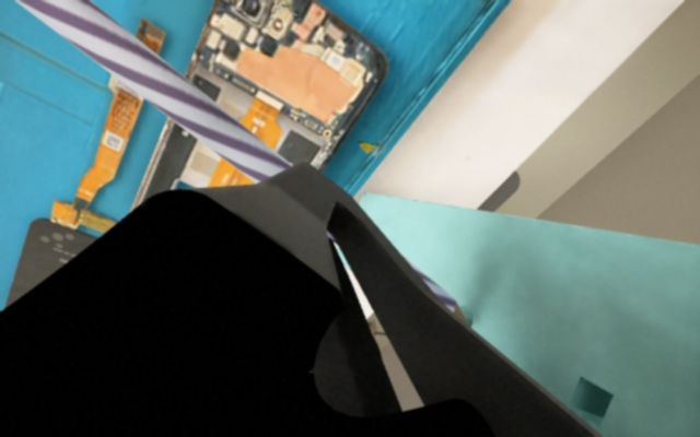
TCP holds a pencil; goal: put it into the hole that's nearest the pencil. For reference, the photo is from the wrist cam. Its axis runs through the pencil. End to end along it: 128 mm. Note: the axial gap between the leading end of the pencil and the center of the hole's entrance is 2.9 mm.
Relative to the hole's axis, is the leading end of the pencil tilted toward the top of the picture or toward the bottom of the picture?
down

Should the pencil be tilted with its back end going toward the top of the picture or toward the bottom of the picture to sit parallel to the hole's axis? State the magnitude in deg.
12 degrees down

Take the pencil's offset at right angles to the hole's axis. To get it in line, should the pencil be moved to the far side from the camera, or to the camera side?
To the far side from the camera, 4 mm.

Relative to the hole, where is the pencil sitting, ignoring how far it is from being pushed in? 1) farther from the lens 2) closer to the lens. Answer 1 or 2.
2

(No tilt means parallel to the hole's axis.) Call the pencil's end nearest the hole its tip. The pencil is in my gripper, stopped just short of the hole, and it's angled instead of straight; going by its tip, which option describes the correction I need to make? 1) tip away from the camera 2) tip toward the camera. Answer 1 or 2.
2

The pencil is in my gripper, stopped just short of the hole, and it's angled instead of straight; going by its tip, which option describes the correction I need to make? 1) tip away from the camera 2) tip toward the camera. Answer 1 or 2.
2
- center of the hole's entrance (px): (460, 320)
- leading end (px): (463, 324)
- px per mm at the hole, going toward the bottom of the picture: 3.5
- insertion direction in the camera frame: [0.83, 0.41, 0.38]
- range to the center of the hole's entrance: 11.1 cm
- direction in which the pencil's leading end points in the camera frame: [0.72, 0.59, 0.37]
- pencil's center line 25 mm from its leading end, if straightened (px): (391, 293)
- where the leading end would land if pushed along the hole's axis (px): (471, 327)
